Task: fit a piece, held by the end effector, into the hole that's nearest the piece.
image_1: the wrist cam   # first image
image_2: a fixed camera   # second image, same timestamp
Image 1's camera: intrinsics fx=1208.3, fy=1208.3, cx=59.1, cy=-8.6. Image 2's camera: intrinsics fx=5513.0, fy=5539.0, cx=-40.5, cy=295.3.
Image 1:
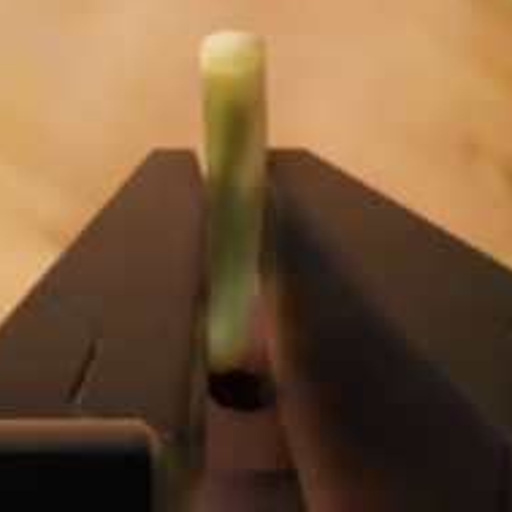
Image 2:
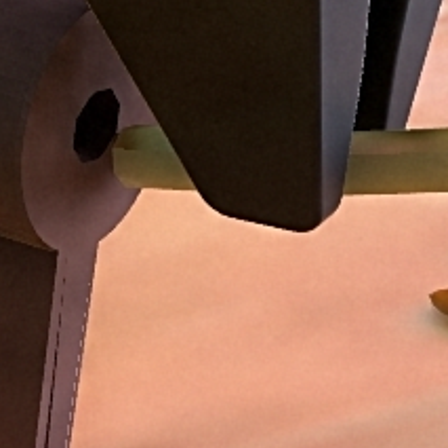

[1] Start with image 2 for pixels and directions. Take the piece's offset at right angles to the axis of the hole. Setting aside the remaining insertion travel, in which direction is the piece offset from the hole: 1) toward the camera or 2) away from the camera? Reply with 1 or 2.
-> 2
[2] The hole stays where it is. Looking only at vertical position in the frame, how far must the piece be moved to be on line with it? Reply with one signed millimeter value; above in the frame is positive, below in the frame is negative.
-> +2 mm
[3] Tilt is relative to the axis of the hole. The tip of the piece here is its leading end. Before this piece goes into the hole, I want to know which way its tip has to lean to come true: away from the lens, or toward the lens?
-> Toward the lens
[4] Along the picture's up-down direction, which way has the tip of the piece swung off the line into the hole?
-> Downward
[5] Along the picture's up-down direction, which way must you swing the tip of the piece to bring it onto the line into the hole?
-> Upward
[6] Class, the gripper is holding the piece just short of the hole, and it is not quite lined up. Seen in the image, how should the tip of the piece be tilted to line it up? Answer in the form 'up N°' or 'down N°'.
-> up 13°
